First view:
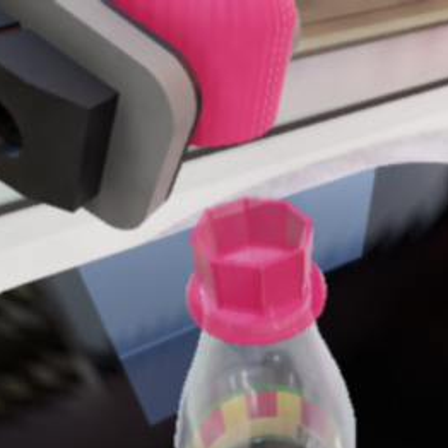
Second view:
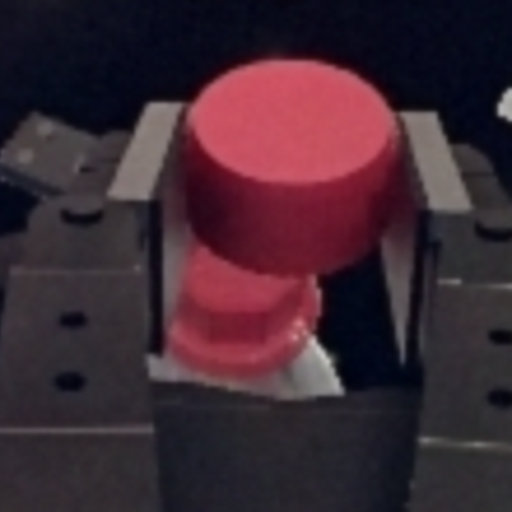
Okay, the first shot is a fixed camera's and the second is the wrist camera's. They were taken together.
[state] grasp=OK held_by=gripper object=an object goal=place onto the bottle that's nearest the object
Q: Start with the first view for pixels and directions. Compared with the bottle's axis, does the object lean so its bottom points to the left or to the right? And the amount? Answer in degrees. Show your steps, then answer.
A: Bottom at (177, 95)
10 mm back along its center line: (179, 15)
If it were straight, that would be at (163, 14)
The difference has a component of 15.4 px to the right
At about 7.65 px/mm, that's 15.4 / 7.65 = 2.0 mm
Its back end leans asin(2.0 / 10) = 12° that way, so its bottom points to the left
Answer: Left, 12°
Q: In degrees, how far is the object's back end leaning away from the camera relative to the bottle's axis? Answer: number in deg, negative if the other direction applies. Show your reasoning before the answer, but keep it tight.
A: If it were straight, the object would be seen about 71° from end-on
It's seen about 69° from end-on
Its back end leans 71 - 69 = 2° nearer to the camera, so its bottom points further from the camera
Answer: -2
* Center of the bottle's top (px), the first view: (251, 228)
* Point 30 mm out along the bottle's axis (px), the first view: (240, 58)
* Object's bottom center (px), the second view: (288, 202)
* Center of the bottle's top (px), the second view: (236, 252)
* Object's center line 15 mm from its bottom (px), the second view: (291, 123)
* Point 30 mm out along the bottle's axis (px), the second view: (245, 144)
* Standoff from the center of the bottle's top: 26.5 mm
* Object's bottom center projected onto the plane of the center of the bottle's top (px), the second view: (275, 292)
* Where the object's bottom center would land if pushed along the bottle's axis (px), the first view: (203, 241)
